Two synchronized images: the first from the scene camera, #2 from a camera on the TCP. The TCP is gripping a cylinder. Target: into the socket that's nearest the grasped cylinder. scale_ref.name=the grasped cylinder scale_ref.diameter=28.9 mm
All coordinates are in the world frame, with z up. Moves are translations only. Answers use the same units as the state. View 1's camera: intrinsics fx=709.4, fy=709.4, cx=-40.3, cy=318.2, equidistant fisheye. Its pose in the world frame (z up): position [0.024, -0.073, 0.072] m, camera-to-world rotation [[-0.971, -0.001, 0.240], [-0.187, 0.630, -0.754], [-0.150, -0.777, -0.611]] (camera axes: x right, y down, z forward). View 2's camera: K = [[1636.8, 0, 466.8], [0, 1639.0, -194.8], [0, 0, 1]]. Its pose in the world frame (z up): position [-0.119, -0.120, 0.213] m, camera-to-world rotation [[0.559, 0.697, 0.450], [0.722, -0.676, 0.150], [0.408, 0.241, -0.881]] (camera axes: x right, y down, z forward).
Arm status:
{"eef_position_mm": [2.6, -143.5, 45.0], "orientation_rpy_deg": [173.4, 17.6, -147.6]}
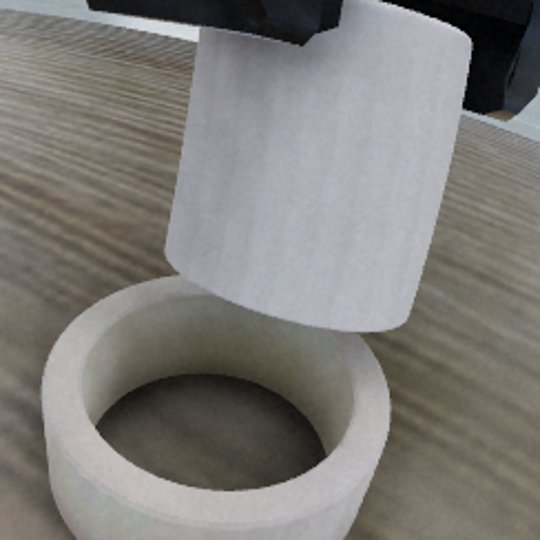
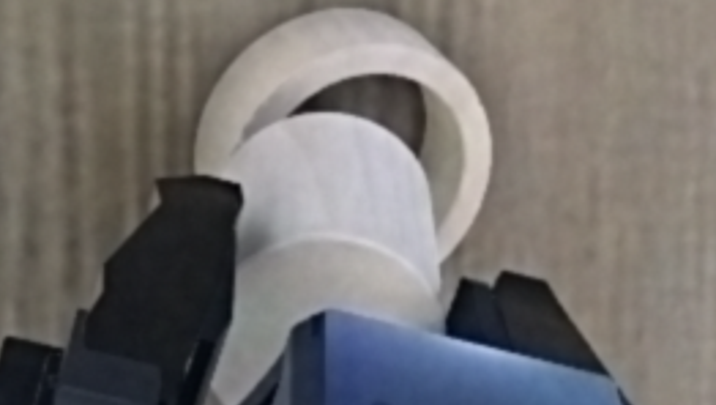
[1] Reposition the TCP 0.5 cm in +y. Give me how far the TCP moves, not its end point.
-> [0.0, 5.0, 0.0]
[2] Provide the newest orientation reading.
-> [173.4, 17.6, -147.6]
